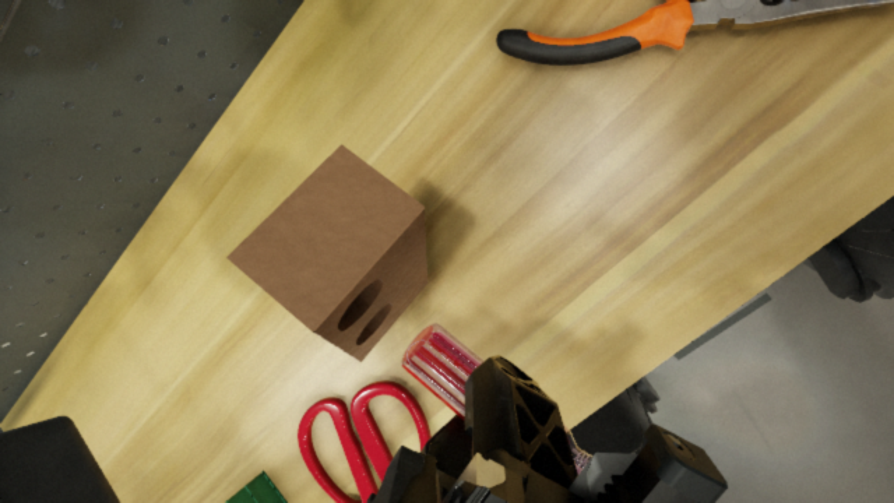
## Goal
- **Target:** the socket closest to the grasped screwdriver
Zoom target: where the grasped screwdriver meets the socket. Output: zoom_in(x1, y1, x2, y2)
zoom_in(290, 200, 490, 400)
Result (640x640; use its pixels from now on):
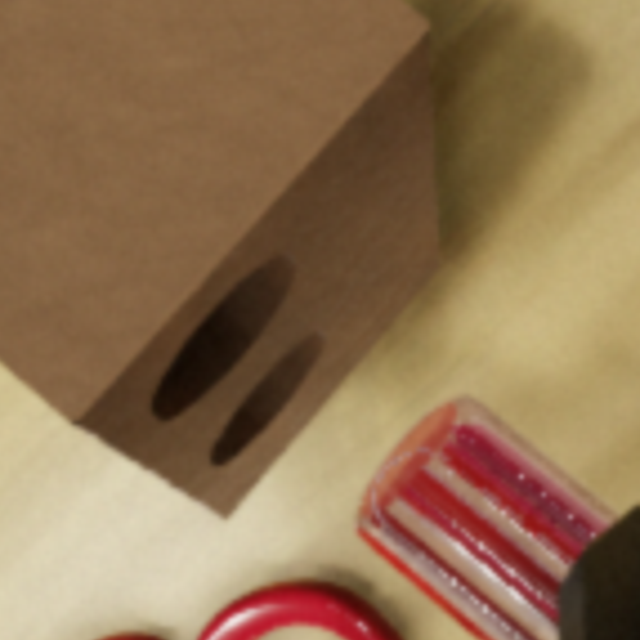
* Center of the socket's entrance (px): [227, 336]
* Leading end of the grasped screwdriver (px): [404, 456]
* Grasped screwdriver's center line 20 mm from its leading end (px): [532, 562]
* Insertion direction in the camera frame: [-0.78, -0.60, 0.18]
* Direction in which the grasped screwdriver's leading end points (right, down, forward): [-0.77, -0.56, 0.30]
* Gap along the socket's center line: 27.1 mm
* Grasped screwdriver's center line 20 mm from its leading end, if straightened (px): [534, 562]
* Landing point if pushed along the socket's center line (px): [237, 319]
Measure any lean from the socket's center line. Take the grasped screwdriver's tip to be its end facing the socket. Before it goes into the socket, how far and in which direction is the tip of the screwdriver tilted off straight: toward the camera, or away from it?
7° away from the camera
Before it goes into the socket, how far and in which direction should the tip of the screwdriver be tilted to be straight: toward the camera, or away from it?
7° toward the camera
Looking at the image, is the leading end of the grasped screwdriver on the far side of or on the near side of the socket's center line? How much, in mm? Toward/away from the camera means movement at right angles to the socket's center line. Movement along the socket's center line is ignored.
Hard to tell from this view: somewhere between 9.0 mm to the near side and 1.0 mm to the far side. I'd look again from closer, or from another side.
